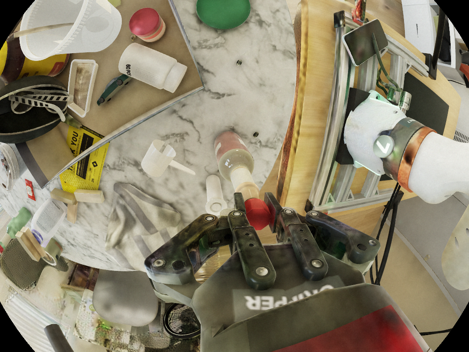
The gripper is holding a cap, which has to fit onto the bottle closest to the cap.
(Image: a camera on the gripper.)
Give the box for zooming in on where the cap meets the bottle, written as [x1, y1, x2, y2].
[200, 150, 300, 250]
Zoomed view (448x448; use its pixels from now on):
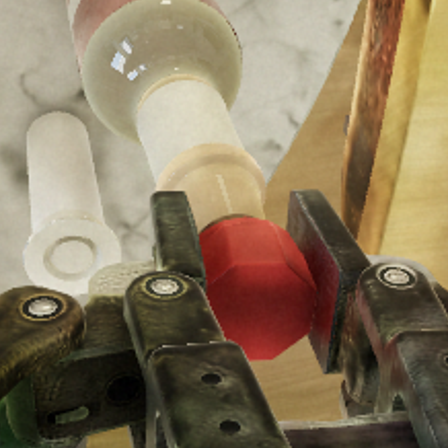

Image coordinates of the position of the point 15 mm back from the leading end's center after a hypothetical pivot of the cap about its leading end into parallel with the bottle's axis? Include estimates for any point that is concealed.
(260, 319)

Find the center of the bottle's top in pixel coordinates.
(231, 246)

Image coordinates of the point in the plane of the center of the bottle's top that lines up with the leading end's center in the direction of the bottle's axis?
(221, 218)

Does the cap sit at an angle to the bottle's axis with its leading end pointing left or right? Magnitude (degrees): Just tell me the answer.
right, 3°

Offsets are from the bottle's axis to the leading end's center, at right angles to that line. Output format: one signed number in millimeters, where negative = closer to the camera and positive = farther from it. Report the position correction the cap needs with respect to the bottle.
8.3

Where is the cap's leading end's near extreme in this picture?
(222, 220)

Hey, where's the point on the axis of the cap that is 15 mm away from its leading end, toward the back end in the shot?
(254, 316)

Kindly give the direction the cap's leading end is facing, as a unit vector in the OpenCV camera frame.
[-0.08, -0.43, 0.90]

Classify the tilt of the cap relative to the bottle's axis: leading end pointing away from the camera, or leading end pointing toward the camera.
away

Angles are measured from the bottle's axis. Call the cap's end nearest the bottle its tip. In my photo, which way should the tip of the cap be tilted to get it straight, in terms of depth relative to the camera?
Toward the camera

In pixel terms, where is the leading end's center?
(240, 268)
